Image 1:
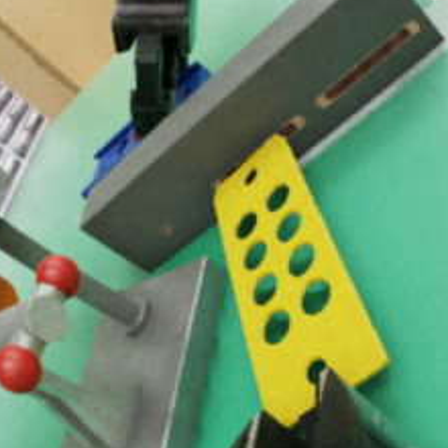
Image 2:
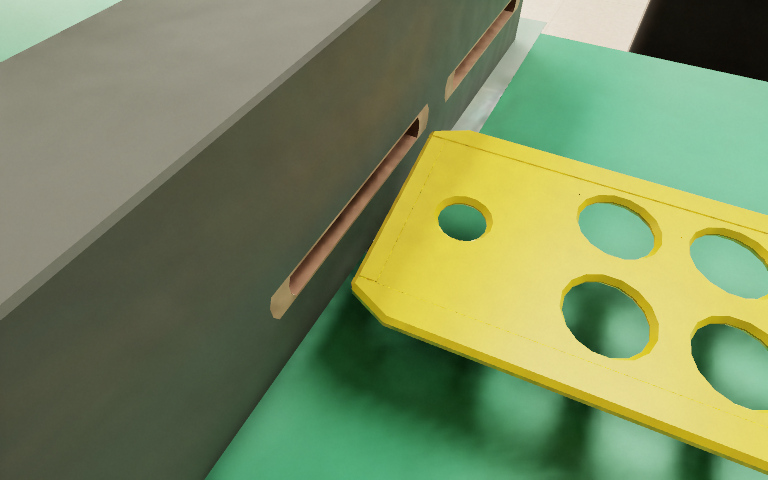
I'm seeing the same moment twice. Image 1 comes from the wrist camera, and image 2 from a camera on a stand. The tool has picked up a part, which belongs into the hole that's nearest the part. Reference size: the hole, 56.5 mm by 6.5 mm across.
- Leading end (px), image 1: [246, 162]
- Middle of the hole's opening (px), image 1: [257, 155]
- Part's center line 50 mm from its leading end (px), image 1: [265, 222]
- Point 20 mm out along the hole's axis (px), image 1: [260, 177]
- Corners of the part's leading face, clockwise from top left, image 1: [215, 188], [275, 132], [279, 135], [219, 191]
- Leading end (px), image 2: [395, 200]
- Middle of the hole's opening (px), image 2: [364, 195]
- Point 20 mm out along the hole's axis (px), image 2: [447, 226]
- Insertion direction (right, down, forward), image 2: [-0.88, -0.36, 0.31]
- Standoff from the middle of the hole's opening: 9.6 mm
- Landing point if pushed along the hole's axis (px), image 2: [354, 184]
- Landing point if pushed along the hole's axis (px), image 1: [245, 152]

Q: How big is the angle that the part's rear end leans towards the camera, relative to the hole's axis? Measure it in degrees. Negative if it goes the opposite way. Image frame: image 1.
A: 1

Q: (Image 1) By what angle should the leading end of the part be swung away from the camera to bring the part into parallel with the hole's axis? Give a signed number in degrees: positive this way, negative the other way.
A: -1

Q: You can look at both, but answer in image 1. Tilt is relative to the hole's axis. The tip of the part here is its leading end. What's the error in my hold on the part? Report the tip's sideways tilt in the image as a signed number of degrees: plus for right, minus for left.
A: -7°

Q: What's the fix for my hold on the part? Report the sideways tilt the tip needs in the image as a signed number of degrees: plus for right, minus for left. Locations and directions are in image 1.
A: 7°

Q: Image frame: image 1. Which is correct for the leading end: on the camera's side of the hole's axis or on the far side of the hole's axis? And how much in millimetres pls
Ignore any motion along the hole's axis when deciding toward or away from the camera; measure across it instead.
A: Camera's side, 2.6 mm

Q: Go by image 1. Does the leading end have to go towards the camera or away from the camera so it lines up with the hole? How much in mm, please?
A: Away, 2.6 mm

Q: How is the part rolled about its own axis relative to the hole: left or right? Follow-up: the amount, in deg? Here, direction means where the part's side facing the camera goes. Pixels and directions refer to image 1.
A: 0 degrees
